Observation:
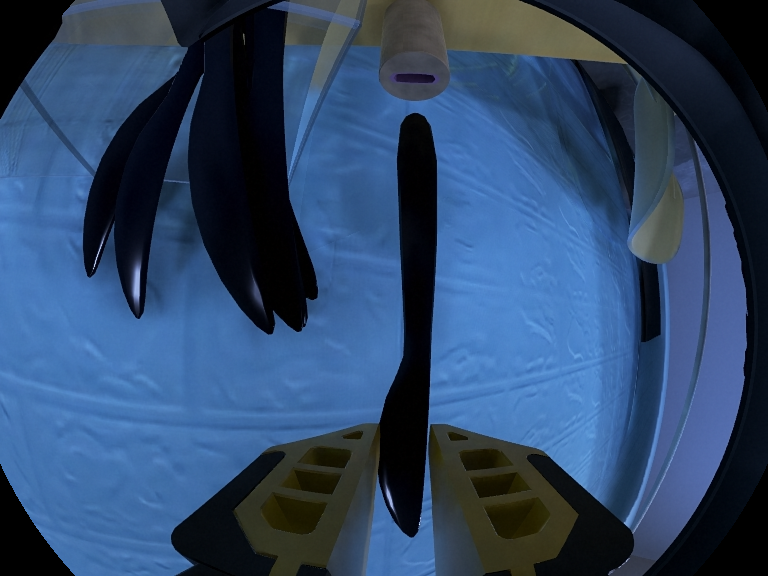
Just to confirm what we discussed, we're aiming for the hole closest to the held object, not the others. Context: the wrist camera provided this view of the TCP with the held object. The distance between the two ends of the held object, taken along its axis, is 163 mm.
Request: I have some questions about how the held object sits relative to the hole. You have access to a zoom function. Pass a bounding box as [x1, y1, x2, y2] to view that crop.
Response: [280, 0, 500, 220]
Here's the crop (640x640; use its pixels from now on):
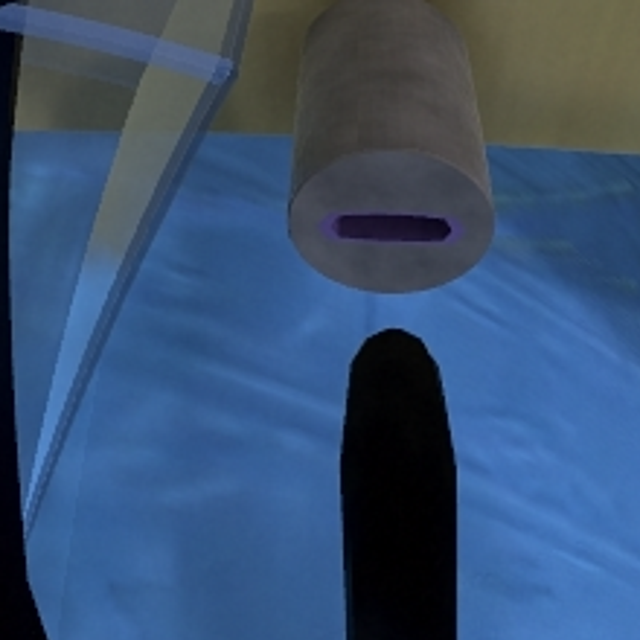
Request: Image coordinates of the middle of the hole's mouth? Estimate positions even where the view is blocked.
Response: [391, 227]
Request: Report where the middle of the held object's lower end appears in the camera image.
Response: [394, 334]
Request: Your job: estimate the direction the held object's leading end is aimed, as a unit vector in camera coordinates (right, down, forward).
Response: [0.04, -1.00, 0.06]
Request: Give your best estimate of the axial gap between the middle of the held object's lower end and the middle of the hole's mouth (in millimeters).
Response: 15.7 mm
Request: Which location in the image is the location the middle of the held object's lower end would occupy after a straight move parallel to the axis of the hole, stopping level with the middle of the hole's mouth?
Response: [392, 255]
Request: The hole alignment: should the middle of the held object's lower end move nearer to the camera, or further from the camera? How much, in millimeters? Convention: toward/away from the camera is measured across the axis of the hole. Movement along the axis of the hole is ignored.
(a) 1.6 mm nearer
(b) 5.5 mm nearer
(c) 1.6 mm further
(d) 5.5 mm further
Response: b
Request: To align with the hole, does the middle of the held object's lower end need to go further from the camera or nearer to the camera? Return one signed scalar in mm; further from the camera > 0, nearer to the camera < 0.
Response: -5.5
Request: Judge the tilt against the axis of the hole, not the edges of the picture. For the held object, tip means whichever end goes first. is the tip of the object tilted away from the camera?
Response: no
